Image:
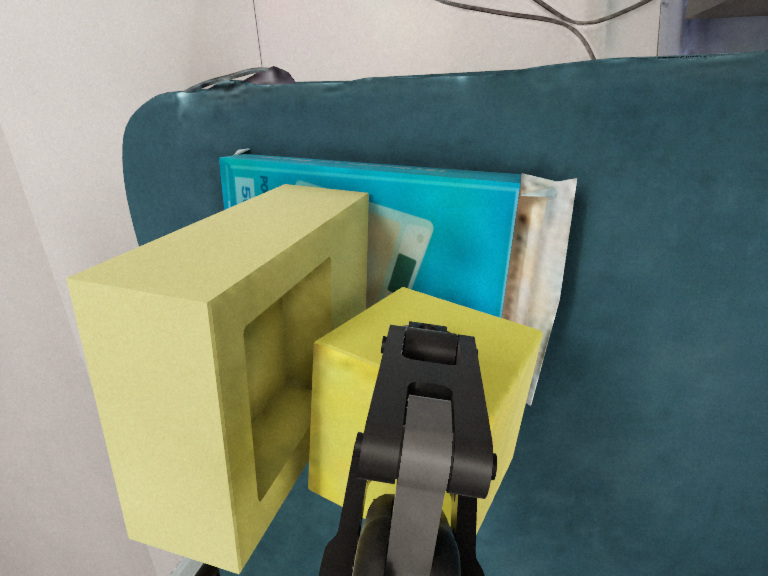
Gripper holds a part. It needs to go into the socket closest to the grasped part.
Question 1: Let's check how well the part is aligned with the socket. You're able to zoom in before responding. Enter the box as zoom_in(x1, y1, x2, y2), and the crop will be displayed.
zoom_in(50, 126, 500, 576)
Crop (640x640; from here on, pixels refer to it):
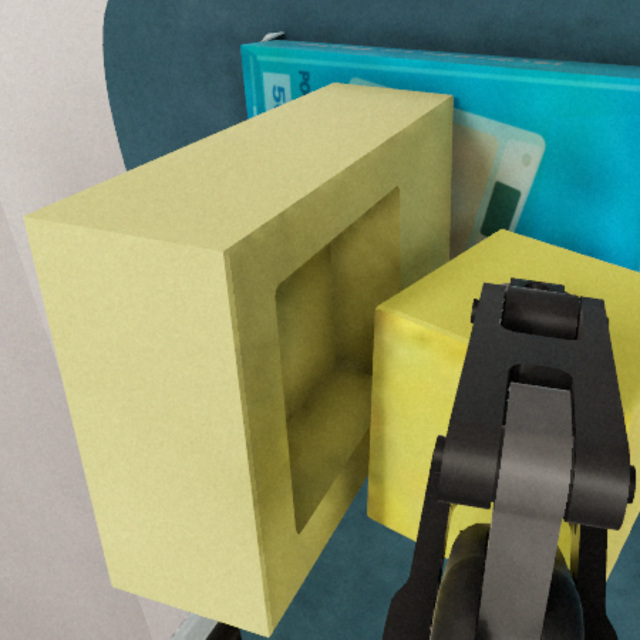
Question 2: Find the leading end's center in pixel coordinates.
[434, 361]
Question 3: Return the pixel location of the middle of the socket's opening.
[352, 345]
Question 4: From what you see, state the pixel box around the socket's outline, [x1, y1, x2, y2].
[274, 182, 401, 538]
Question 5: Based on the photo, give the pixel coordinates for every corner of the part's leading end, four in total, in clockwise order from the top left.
[372, 306], [497, 225], [476, 399], [363, 516]
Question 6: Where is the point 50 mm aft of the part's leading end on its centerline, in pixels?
[579, 421]
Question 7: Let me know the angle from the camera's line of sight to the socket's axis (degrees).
68 deg
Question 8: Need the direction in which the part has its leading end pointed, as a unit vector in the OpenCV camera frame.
[-0.87, -0.27, 0.42]
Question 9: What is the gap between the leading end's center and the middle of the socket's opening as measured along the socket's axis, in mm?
15.7 mm
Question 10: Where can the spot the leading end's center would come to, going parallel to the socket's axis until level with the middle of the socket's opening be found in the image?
[388, 352]
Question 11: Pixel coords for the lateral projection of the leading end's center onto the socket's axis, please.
[404, 356]
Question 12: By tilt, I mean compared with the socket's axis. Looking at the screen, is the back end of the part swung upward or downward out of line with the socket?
downward
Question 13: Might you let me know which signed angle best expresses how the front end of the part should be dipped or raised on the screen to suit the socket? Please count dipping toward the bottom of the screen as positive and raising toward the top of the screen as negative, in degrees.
+10°
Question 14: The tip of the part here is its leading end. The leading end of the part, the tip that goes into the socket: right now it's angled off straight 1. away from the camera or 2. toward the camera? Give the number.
1
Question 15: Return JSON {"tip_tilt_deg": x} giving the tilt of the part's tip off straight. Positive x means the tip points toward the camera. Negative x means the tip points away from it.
{"tip_tilt_deg": -9}
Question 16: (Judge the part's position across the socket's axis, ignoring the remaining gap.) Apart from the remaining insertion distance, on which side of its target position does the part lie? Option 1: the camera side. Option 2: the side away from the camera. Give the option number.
2
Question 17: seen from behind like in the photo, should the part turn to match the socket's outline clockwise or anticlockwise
anticlockwise
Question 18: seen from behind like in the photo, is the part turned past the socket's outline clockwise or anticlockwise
clockwise
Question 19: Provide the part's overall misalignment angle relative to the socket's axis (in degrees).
13 deg
